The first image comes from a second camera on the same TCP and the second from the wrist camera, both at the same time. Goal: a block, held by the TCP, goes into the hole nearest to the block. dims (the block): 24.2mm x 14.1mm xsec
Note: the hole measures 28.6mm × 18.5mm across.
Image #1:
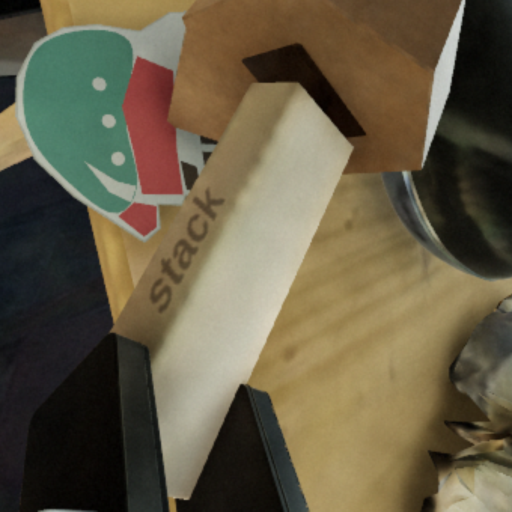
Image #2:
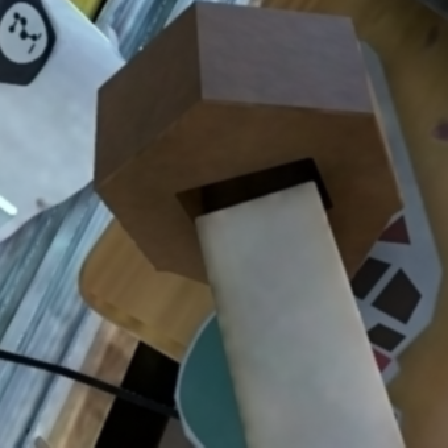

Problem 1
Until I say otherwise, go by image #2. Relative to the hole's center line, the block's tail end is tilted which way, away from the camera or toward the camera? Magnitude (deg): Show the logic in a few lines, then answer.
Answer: If it were straight, the block would be seen about 55° from end-on
It's seen about 61° from end-on
Its tail end leans 61 - 55 = 6° away from the camera, so its leading end points toward the camera
Answer: Away, 6 deg

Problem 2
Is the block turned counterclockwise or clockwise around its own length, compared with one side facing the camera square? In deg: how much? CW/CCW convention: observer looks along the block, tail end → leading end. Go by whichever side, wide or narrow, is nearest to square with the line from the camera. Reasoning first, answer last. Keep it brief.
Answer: Across its leading end, its midline runs from x=201, y=233 to x=318, y=196
Square to the camera, that would run from x=201, y=232 to x=318, y=197
So it's rolled about 2° counterclockwise
Answer: Counterclockwise, 2 deg

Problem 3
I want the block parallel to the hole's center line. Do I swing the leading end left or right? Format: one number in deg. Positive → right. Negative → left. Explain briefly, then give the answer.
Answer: Leading end at x=260, y=214
30 mm back along its center line: x=301, y=358
If it were straight, that would be at x=276, y=357
The difference has a component of 25.0 px right
At about 5.69 px/mm, that's 25.0 / 5.69 = 4.4 mm
Its tail end leans asin(4.4 / 30) = 8° that way, so its leading end points left
Answer: 8

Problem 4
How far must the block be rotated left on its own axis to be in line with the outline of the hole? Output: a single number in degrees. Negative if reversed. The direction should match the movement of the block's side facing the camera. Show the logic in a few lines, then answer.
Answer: Across its leading end, its midline runs from x=201, y=233 to x=318, y=196
Matched to the hole, that would run from x=203, y=236 to x=317, y=193
So it's rolled about 6° right
Answer: 6

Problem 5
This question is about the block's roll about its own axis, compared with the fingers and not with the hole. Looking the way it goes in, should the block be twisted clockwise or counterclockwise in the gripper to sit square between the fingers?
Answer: It should be twisted counterclockwise in the gripper.

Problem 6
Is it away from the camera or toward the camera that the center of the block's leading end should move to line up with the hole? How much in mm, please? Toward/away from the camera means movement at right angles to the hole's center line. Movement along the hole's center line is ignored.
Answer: Away, 2.1 mm

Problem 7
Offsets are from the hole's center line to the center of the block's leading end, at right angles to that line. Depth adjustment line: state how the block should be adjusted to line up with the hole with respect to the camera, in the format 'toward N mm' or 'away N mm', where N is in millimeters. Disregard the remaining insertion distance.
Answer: away 2.1 mm

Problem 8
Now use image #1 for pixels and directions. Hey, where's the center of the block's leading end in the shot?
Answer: x=304, y=115

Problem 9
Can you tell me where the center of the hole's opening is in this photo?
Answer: x=304, y=97

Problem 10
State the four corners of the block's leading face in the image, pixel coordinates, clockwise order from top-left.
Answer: x=251, y=81, x=299, y=80, x=355, y=147, x=308, y=143

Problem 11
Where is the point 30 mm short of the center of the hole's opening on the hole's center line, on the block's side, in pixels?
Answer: x=245, y=204

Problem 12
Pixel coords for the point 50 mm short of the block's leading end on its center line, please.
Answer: x=194, y=331

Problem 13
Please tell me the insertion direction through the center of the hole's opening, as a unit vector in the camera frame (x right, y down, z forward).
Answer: [0.40, -0.76, 0.51]

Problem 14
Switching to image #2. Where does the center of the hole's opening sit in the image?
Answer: x=256, y=200

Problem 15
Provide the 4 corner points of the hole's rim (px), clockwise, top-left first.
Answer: x=173, y=193, x=312, y=156, x=334, y=207, x=204, y=241

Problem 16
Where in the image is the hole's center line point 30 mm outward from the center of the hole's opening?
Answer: x=271, y=336

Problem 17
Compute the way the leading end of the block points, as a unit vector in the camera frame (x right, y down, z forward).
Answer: [-0.26, -0.75, 0.61]

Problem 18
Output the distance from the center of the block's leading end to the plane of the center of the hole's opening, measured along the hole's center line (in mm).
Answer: 4.9 mm

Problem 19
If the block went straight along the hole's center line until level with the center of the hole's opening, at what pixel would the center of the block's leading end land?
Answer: x=257, y=194

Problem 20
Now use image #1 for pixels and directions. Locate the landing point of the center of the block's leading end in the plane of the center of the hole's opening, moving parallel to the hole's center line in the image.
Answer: x=313, y=99

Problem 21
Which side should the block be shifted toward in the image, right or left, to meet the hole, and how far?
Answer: Left, 1.9 mm

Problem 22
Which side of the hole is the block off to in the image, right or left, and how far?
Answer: Right, 1.9 mm
